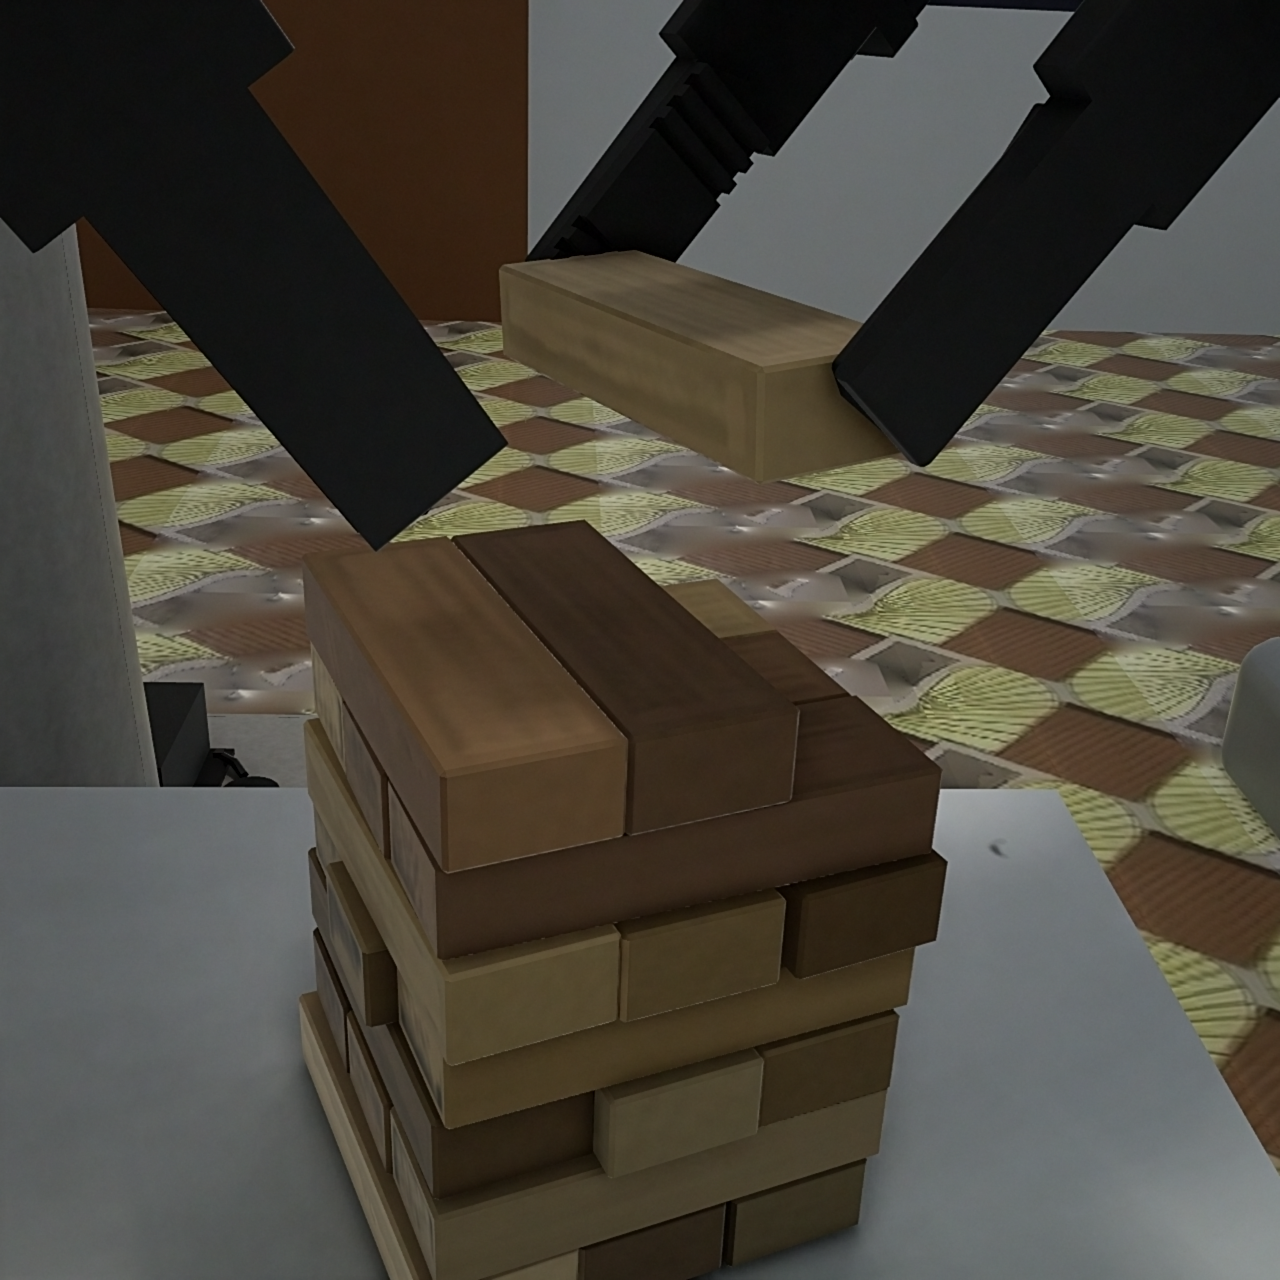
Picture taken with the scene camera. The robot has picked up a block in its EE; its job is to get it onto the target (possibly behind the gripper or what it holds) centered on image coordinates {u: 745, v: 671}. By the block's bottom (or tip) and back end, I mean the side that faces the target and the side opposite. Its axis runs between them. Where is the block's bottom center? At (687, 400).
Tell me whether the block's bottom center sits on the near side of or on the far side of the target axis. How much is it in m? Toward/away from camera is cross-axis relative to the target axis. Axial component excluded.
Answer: 0.003 m to the near side
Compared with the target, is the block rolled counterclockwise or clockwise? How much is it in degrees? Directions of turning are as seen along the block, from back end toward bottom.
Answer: 6° counterclockwise
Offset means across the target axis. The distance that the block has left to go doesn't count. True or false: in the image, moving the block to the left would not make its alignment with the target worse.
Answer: False
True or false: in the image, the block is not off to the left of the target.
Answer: False
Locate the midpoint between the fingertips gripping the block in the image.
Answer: (701, 345)
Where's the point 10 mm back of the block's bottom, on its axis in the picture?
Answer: (687, 323)
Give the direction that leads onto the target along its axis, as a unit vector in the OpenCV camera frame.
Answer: [-0.03, 0.90, 0.42]
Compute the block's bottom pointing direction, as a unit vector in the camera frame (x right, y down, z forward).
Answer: [0.01, 0.91, 0.42]
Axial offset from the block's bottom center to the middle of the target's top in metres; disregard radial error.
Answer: 0.040 m
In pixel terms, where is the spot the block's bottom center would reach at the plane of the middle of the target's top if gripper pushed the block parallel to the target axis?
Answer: (673, 676)
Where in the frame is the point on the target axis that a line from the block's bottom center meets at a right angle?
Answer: (764, 398)
